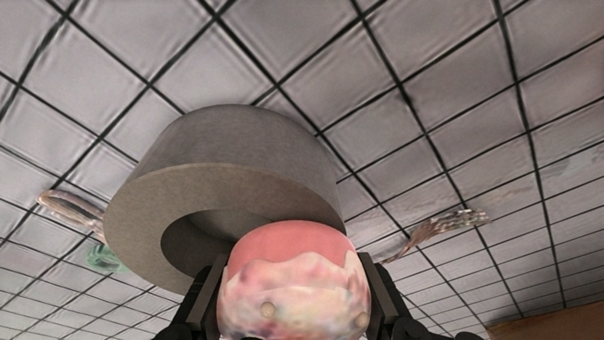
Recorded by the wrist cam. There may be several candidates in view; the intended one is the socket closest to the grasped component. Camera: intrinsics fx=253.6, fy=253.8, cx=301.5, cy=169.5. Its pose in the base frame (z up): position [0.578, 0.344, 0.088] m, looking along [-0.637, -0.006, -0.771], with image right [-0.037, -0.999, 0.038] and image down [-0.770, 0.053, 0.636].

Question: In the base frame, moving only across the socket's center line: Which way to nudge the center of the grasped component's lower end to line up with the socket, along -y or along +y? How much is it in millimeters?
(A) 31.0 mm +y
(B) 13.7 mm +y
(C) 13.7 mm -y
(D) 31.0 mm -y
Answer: A
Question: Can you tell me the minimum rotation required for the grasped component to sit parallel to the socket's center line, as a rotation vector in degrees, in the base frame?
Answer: [-1, -5, 0]
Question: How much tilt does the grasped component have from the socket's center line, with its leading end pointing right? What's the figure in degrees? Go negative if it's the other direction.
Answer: 0
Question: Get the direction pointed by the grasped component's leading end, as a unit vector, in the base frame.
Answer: [-0.08, 0.01, -1.00]
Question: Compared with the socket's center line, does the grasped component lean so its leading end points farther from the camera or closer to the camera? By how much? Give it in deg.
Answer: farther, 5°
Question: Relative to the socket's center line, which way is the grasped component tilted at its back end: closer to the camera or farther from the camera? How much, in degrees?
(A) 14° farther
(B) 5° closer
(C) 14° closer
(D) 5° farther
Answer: B
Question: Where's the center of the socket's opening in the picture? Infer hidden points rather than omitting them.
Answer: (232, 254)
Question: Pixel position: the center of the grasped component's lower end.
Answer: (293, 261)
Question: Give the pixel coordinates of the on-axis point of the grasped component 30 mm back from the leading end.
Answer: (295, 323)
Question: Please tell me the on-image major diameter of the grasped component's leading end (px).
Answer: 122 px
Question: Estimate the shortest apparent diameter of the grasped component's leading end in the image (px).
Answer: 75 px
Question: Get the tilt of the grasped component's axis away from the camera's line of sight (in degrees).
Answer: 55°
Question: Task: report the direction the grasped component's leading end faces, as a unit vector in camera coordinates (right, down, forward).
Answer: [-0.04, -0.57, 0.82]
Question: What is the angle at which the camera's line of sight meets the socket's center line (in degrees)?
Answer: 58°
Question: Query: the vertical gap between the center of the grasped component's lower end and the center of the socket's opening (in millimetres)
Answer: 3.1 mm
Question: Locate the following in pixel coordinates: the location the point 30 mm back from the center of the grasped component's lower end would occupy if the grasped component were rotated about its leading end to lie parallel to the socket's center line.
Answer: (294, 325)
